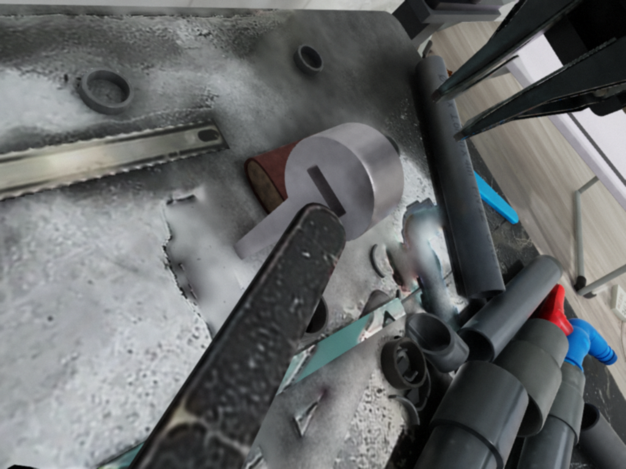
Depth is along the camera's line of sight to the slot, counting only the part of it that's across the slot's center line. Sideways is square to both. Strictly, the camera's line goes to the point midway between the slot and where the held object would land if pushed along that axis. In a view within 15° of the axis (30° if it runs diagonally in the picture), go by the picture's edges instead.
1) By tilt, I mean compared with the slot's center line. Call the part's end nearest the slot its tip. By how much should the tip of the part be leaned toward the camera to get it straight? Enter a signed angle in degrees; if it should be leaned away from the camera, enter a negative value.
8°
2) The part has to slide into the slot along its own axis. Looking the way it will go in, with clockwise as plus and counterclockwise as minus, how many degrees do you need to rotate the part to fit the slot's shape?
+3°
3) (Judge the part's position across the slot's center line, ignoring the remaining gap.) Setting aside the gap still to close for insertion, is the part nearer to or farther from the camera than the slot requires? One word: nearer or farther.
nearer
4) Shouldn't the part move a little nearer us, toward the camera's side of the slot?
No
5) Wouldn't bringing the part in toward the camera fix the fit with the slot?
No
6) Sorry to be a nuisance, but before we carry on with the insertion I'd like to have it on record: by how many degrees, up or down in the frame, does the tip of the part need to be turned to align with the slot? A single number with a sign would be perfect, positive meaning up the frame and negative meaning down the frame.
-18°
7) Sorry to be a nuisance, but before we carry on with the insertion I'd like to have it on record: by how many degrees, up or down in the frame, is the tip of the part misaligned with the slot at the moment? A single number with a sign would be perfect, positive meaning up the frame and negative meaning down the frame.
+18°
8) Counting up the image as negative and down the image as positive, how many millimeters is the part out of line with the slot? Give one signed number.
+7.7 mm
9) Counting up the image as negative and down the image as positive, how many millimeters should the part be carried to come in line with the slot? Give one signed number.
-7.7 mm
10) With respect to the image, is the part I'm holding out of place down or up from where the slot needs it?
down
